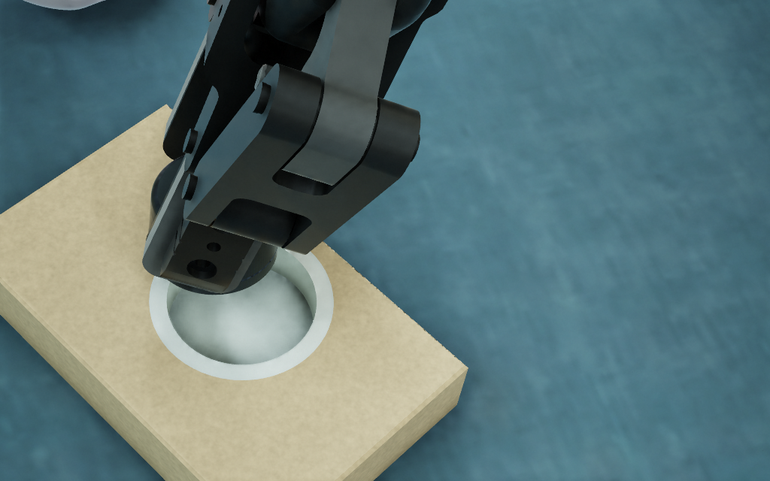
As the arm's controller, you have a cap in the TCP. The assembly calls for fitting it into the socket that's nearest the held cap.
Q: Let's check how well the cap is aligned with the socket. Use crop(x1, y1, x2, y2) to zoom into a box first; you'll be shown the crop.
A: crop(10, 121, 370, 481)
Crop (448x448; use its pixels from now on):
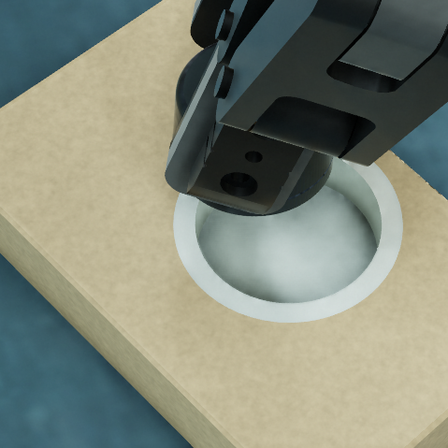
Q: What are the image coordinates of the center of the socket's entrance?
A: (288, 222)
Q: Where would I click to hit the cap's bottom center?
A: (253, 155)
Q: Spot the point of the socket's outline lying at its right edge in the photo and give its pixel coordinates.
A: (381, 224)
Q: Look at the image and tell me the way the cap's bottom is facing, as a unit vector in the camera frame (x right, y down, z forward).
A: [-0.11, 0.65, 0.75]
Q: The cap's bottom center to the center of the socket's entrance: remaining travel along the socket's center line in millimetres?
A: 3 mm
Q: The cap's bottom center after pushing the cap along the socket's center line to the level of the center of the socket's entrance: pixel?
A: (253, 163)
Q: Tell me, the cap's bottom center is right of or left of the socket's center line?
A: left
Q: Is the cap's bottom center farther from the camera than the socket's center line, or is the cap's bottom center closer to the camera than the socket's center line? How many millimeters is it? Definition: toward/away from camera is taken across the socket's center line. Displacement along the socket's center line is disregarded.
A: farther, 13 mm
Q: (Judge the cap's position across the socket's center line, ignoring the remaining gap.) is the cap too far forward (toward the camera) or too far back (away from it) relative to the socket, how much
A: too far back, 13 mm
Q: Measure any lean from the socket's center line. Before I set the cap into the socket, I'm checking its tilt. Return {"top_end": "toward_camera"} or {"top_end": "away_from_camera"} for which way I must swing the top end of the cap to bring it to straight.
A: {"top_end": "toward_camera"}
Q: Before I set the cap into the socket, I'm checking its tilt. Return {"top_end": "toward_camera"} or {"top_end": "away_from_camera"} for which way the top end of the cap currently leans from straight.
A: {"top_end": "away_from_camera"}
